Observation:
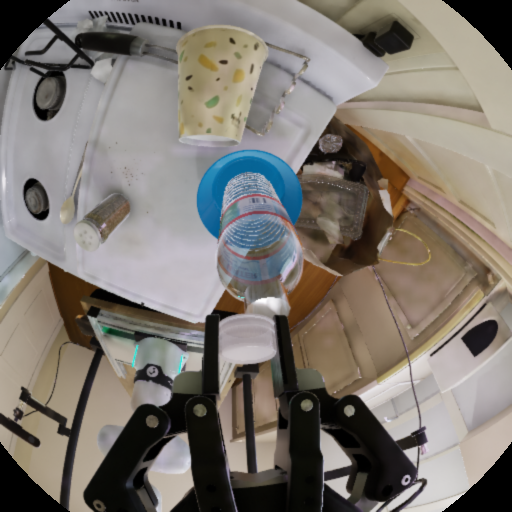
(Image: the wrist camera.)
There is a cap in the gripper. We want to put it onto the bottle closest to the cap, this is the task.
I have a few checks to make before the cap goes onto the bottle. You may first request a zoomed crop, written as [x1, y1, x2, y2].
[150, 250, 320, 420]
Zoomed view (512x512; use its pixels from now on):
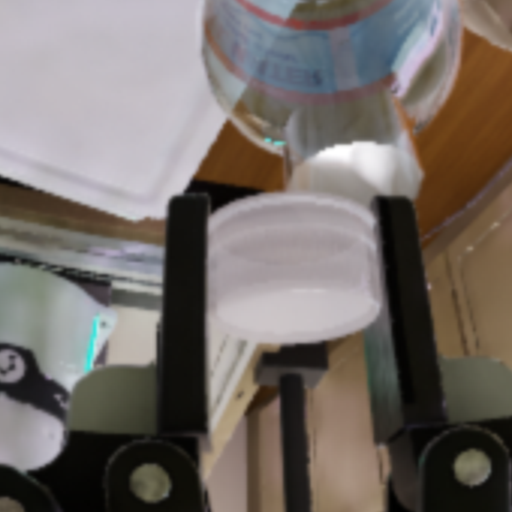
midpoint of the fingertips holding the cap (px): (287, 224)
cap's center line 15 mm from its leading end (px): (295, 320)
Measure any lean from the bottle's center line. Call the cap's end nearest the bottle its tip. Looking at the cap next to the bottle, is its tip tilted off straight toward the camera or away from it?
Its tip is tilted off toward the camera.
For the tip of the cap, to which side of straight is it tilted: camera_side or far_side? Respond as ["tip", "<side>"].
["tip", "camera_side"]
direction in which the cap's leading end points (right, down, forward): [-0.08, -0.70, 0.71]
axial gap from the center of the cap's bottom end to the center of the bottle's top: 11.3 mm
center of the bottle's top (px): (355, 190)
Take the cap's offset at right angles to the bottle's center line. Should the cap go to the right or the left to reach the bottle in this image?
The right
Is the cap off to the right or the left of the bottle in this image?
The left
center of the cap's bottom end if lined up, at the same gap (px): (362, 241)
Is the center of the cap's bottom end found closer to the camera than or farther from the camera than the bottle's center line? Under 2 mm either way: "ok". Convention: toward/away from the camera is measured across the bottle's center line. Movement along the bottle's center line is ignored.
closer
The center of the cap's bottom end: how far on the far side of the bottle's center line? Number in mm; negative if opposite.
-3.8
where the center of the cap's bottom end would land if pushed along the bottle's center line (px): (287, 182)
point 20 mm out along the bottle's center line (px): (368, 285)
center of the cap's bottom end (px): (289, 234)
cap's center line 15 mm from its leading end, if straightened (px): (293, 314)
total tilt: 9 degrees
